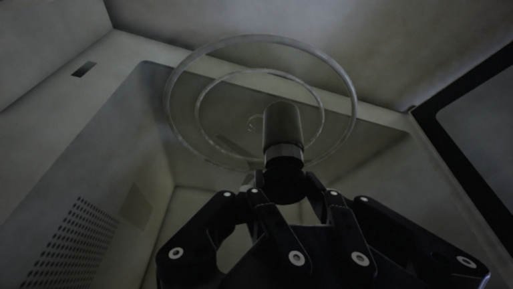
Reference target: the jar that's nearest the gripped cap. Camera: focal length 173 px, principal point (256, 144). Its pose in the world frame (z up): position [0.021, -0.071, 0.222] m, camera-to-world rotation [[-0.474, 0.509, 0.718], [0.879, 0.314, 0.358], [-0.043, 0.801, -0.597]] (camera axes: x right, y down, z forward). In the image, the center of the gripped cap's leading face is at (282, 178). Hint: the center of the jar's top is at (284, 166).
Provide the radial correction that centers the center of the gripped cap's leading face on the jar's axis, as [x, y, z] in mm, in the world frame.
[-9.2, -4.4, 0.0]
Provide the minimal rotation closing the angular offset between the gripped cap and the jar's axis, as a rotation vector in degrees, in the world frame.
[-4, 11, 0]
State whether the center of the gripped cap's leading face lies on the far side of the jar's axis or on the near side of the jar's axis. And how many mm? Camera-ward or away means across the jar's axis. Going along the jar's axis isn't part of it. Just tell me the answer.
Far side, 10 mm
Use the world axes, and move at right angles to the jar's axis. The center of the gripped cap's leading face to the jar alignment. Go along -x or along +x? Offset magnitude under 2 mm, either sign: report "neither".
-x
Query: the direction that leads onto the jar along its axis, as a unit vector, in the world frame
[0.00, 0.00, -1.00]
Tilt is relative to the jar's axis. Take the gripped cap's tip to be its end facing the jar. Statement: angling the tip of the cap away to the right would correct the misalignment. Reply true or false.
true
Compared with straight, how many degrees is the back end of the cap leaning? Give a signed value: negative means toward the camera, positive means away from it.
-11°
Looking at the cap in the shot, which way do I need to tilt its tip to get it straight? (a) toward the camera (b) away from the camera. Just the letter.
a
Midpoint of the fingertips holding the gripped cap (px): (282, 180)
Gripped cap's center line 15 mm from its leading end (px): (284, 191)
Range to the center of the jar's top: 16.9 cm
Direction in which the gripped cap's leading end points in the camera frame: [0.01, -0.66, 0.75]
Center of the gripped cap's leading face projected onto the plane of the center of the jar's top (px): (282, 171)
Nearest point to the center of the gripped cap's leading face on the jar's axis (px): (284, 173)
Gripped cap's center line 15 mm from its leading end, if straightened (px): (283, 193)
